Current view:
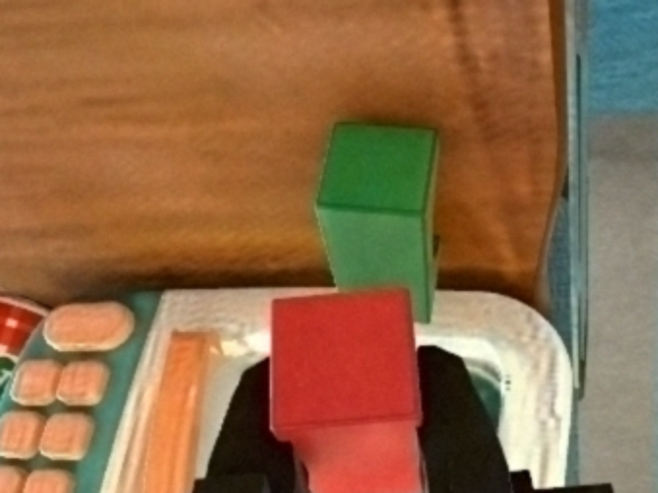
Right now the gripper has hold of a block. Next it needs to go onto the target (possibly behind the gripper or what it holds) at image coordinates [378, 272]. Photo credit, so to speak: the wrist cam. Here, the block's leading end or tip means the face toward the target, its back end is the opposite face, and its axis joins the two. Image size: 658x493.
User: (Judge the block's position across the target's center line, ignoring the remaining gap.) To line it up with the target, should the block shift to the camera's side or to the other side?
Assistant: the other side

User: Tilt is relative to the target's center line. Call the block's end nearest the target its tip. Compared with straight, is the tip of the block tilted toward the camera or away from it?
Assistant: The tip is tilted 2.1° away from the camera.

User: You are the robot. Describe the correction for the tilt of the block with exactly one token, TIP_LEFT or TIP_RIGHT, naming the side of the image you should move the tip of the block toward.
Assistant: TIP_RIGHT

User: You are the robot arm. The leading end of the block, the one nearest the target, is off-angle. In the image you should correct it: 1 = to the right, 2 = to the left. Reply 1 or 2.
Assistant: 1
